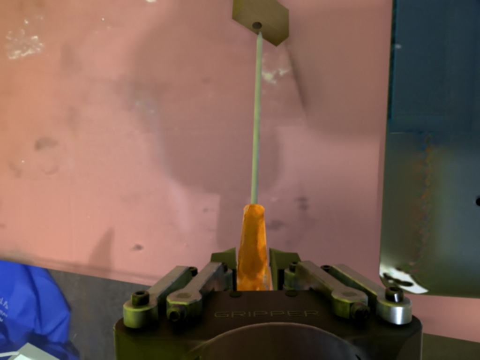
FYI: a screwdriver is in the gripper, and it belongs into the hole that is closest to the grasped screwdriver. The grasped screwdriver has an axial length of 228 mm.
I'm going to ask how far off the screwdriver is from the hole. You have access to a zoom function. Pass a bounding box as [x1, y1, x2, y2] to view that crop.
[220, 0, 320, 100]
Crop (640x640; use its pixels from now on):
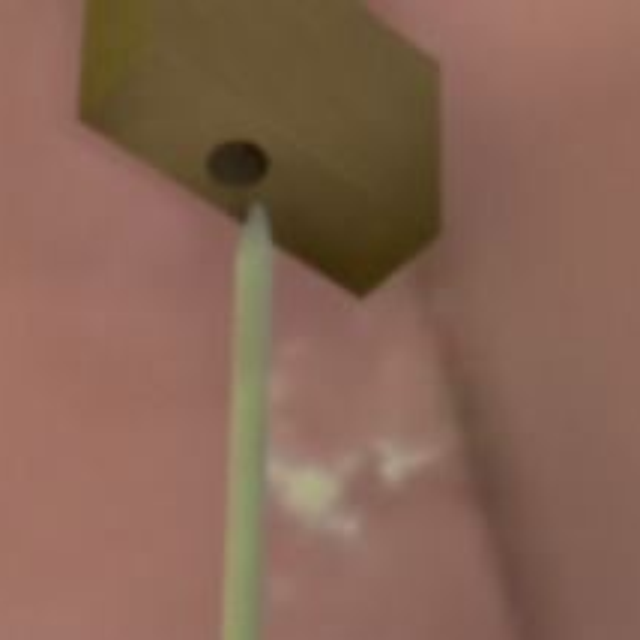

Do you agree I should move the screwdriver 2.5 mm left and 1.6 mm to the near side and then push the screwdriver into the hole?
Yes. It's already straight, so go ahead.
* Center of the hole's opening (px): (237, 164)
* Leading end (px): (257, 208)
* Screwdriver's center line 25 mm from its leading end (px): (251, 379)
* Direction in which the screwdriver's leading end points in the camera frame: [0.05, -0.93, 0.38]
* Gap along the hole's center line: 5.1 mm
